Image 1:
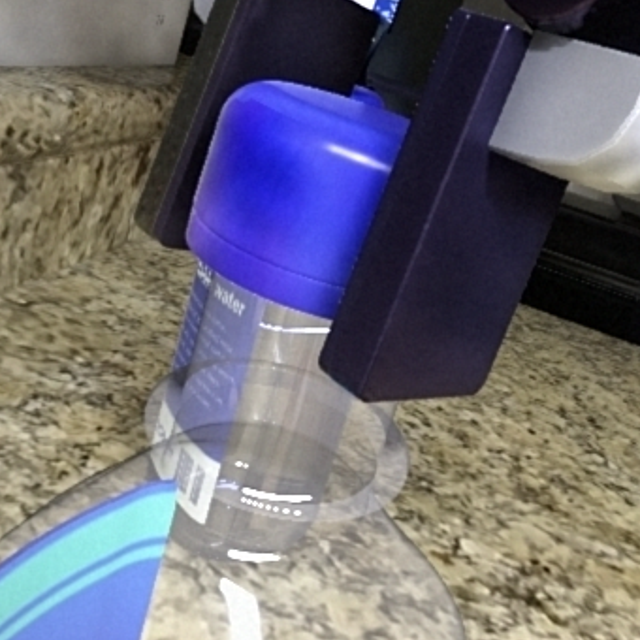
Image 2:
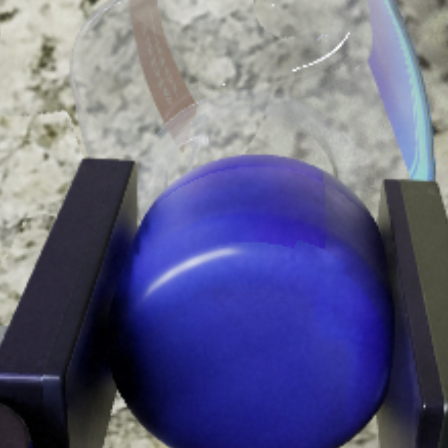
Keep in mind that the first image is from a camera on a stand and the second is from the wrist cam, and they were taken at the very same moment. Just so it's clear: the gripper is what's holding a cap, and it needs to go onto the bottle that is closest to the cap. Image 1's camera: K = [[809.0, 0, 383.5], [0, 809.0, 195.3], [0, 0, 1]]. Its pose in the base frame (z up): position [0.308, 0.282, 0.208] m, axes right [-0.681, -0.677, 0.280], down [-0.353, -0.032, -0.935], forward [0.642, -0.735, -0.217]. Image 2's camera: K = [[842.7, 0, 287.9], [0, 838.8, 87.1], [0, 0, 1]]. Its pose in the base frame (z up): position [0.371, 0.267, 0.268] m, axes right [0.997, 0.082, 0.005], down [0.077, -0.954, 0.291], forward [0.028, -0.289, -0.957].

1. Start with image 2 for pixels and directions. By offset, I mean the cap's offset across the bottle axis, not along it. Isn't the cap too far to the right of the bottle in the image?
Yes
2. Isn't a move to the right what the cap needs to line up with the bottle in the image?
No
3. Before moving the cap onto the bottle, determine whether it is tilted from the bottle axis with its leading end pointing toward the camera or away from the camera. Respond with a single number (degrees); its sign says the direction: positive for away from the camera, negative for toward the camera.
-2
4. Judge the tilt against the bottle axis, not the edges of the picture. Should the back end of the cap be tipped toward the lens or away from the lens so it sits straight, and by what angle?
Toward the lens, 2°
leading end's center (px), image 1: [313, 269]
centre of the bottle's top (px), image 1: [285, 412]
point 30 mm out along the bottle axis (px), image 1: [352, 181]
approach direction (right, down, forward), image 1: [-0.28, 0.94, 0.22]
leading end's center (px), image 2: [259, 268]
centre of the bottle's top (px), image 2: [249, 205]
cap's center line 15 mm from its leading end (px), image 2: [253, 344]
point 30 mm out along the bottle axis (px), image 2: [239, 323]
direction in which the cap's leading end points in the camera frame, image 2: [0.01, -0.33, 0.95]
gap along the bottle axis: 18.3 mm
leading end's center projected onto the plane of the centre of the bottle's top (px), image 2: [263, 204]
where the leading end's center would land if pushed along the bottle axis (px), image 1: [274, 404]
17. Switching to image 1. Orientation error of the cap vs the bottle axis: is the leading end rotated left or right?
left
